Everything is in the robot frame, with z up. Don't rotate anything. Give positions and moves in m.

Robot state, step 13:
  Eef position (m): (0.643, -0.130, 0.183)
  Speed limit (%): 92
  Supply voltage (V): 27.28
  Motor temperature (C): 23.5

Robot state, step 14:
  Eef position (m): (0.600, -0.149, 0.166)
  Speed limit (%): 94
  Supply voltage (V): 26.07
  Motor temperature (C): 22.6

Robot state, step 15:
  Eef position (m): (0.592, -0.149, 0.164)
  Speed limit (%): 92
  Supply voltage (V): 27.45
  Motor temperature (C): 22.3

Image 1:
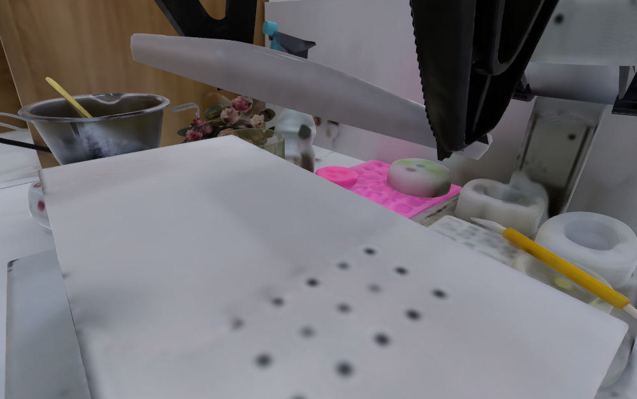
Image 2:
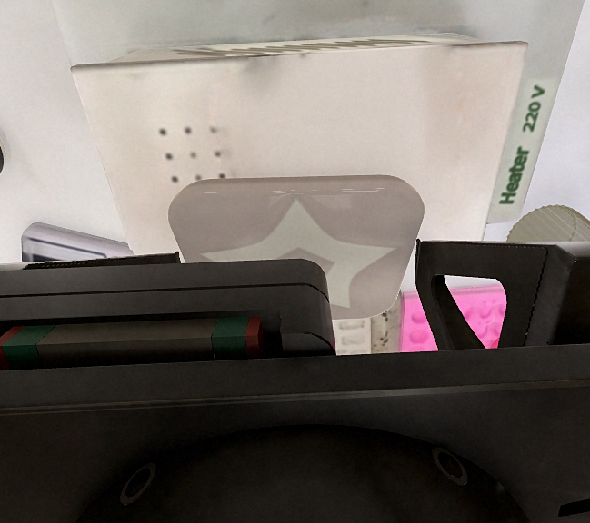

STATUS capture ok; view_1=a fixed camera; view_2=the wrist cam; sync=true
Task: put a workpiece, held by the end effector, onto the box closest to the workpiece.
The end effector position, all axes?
(0.592, -0.149, 0.164)
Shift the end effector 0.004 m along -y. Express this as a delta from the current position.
(0.000, -0.004, 0.000)
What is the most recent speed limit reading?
92%
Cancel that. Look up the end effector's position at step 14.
(0.600, -0.149, 0.166)
